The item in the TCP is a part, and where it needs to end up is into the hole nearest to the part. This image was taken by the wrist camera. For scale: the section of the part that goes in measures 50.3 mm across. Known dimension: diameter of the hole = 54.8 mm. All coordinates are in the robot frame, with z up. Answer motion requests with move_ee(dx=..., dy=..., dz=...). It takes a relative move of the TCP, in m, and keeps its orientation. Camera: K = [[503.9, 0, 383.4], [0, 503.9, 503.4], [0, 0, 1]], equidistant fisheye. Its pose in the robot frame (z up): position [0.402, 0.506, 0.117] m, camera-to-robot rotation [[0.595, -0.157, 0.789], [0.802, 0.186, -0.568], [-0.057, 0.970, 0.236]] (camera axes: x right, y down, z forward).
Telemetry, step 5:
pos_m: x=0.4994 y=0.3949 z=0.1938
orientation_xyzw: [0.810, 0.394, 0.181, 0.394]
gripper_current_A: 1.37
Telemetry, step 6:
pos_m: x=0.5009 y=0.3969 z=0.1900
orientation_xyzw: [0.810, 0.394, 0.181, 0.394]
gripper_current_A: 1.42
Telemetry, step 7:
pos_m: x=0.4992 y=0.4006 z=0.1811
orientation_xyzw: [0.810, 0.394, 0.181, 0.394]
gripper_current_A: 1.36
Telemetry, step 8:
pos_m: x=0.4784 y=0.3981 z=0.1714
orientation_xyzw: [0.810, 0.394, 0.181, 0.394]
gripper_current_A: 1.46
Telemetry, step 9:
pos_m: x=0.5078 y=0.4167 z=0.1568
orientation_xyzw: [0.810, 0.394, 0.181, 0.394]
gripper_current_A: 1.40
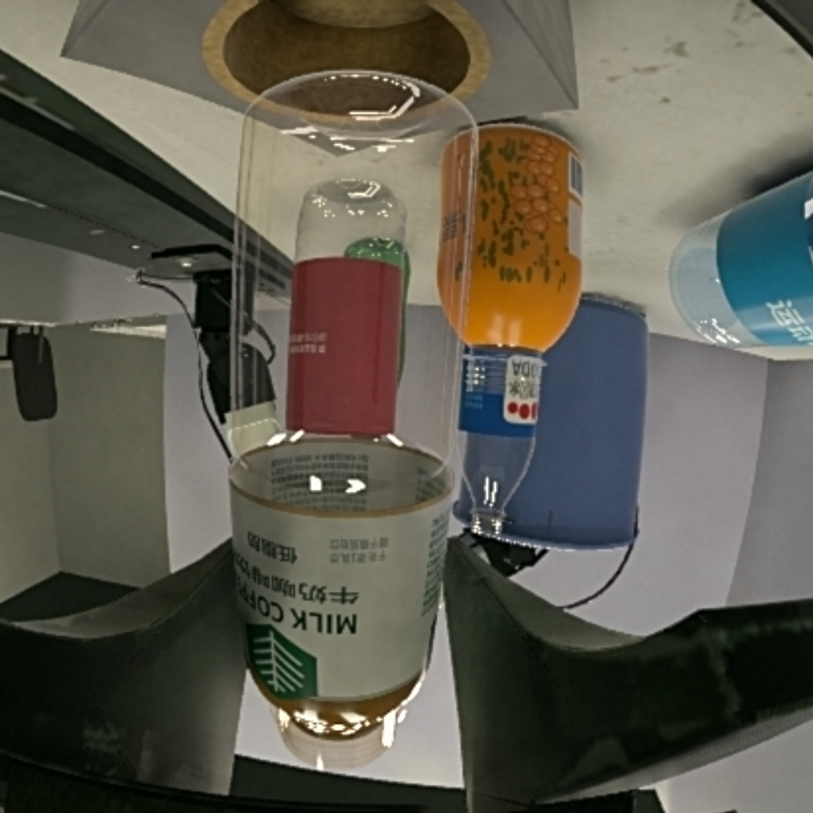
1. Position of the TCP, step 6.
x=0.5009 y=0.3969 z=0.1900
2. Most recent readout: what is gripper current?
1.40 A
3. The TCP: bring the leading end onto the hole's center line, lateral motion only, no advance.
move_ee(dx=-0.0034, dy=-0.0031, dz=0.0000)
